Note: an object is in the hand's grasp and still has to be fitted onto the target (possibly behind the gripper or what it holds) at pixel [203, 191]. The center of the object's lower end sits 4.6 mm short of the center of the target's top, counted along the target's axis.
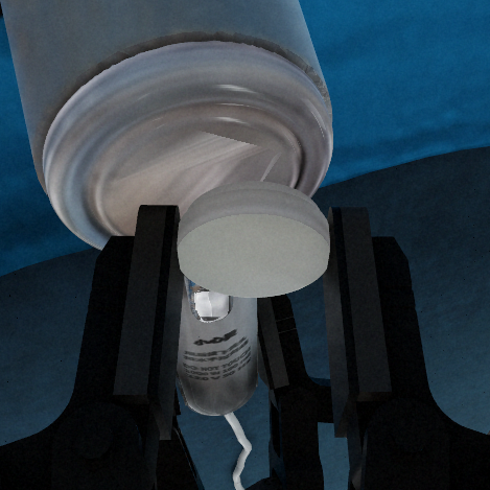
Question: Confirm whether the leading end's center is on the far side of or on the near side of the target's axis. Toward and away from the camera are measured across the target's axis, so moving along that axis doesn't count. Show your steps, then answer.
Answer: Leading end at (254, 224), target at (203, 191)
Gap along the axis ≈ 4.6 mm
Pushed straight on, it lands at (248, 206)
Its miss has a component of 27.2 px to the far side
Scale that way ≈ 3.07 px/mm
Offset = 27.2 / 3.07 = 8.9 mm
Answer: Far side
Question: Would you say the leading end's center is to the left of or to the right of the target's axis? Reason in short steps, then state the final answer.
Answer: Leading end at (254, 224), target at (203, 191)
Gap along the axis ≈ 4.6 mm
Pushed straight on, it lands at (248, 206)
Its miss has a component of 39.2 px right
Scale that way ≈ 5.12 px/mm
Offset = 39.2 / 5.12 = 7.7 mm
Answer: Right
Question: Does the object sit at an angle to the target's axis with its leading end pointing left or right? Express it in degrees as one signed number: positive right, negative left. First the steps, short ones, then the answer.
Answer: Leading end at (254, 224)
10 mm back along its center line: (254, 267)
If it were straight, that would be at (267, 265)
The difference has a component of 13.3 px left
At about 5.29 px/mm, that's 13.3 / 5.29 = 2.5 mm
Its back end leans asin(2.5 / 10) = 14° that way, so its leading end points right
Answer: 14
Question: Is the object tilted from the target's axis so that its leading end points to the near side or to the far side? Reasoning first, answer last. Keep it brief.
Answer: Leading end at (254, 224)
10 mm back along its center line: (254, 267)
If it were straight, that would be at (267, 265)
The difference has a component of 0.9 px to the near side
At about 2.72 px/mm, that's 0.9 / 2.72 = 0.3 mm
Its back end leans asin(0.3 / 10) = 2° that way, so its leading end points to the far side
Answer: Far side
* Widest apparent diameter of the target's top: 211 px
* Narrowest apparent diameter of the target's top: 131 px
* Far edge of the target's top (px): (221, 246)
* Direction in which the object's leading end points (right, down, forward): [-0.04, -0.79, 0.62]
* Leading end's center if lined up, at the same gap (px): (208, 210)
